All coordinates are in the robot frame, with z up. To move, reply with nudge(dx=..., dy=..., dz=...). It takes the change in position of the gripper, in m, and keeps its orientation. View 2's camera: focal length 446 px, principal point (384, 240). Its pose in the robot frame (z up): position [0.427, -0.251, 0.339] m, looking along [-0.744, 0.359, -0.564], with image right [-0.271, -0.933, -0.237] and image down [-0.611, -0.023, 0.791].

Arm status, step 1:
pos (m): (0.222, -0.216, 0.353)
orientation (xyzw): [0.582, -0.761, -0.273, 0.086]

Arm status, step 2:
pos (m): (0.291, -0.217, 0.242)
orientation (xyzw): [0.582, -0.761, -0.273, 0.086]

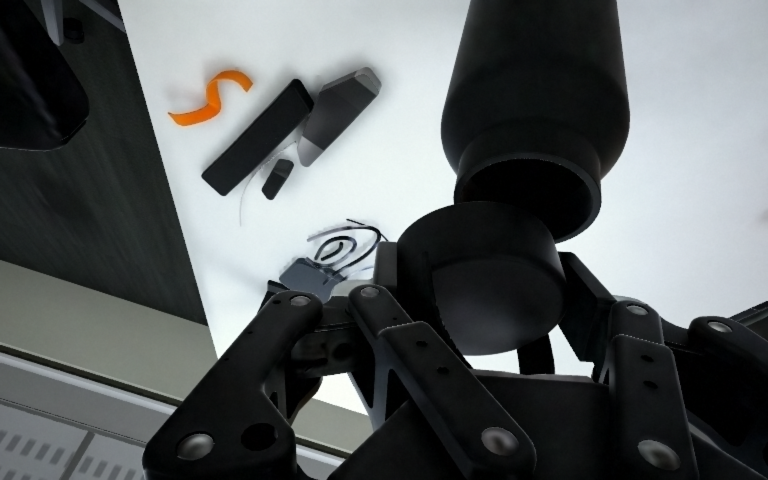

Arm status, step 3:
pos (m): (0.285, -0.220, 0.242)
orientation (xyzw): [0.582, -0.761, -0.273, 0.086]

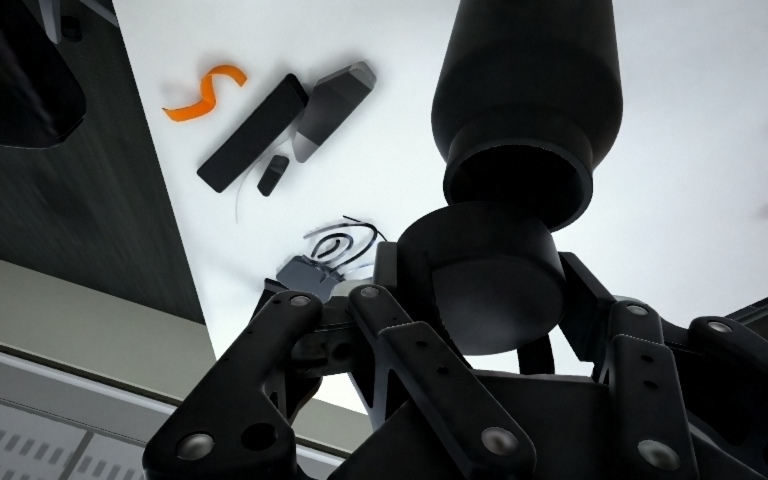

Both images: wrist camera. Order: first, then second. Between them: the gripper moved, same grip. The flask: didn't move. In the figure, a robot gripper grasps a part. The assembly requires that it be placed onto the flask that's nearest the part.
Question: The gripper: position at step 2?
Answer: (0.291, -0.217, 0.242)
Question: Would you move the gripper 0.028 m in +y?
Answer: nudge(dx=0.000, dy=0.028, dz=0.000)
